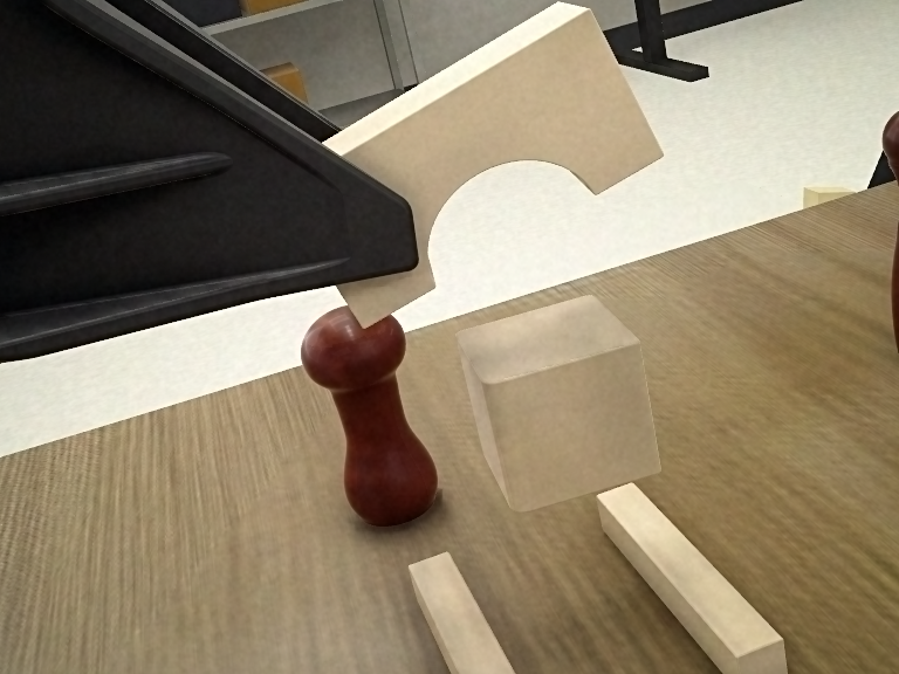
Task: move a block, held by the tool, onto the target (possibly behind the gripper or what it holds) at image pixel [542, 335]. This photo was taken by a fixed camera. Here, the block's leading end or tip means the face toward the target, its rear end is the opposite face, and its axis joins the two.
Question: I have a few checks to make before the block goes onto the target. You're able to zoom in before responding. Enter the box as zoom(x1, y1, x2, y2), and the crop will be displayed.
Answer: zoom(230, 0, 790, 560)
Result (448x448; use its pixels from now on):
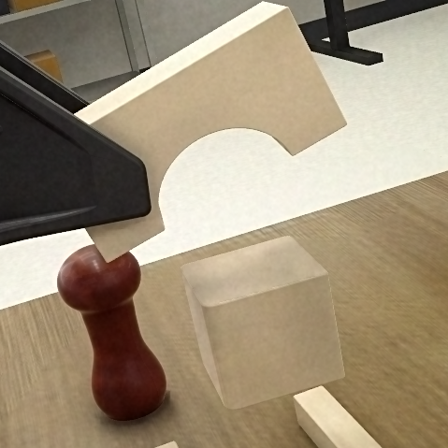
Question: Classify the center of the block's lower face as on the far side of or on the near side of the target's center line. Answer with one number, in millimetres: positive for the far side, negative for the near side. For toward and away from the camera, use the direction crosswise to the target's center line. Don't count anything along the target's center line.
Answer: 2.8
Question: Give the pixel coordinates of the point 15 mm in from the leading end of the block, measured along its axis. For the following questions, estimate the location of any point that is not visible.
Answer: (186, 126)
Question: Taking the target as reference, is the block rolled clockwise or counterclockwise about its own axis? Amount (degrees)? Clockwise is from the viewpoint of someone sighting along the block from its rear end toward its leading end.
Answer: 5 deg clockwise
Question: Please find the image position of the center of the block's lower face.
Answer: (217, 180)
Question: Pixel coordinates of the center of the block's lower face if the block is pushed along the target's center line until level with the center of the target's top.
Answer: (236, 266)
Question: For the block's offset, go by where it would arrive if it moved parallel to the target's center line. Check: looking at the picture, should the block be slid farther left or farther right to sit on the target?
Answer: Farther right
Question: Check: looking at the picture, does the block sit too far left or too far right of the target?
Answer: Too far left
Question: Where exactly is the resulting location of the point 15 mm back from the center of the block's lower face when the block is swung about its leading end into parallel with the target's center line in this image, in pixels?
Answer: (204, 120)
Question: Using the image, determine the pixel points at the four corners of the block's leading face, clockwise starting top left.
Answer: (105, 228), (317, 105), (348, 124), (107, 263)
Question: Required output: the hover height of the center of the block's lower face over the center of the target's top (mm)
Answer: 22.8
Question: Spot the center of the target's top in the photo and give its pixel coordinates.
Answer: (249, 268)
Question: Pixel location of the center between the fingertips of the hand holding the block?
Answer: (143, 169)
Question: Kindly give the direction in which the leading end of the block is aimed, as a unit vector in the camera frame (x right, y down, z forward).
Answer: [0.50, 0.81, 0.32]
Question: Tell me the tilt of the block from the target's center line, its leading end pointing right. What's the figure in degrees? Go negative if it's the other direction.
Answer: 17
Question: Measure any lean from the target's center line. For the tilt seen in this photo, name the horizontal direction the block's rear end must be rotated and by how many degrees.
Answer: Right, 17°
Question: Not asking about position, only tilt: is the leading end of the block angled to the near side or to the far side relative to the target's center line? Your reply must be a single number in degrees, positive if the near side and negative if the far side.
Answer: 2
